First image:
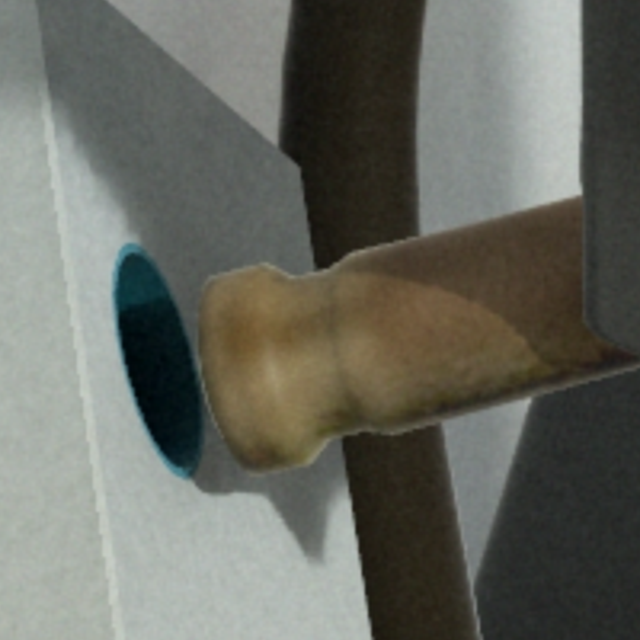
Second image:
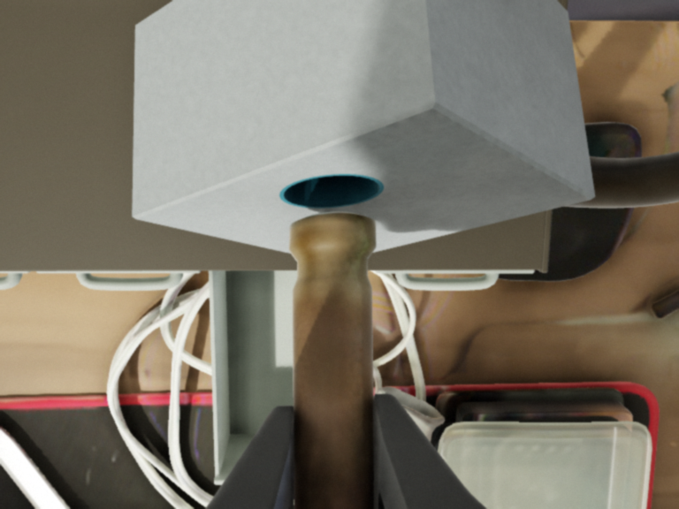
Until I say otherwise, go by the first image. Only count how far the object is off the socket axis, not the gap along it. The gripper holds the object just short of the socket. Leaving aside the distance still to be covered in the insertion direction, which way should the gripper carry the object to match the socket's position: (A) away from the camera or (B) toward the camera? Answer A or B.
B
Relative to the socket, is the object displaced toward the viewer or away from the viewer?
Away from the viewer
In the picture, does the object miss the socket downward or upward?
It misses downward in the picture.
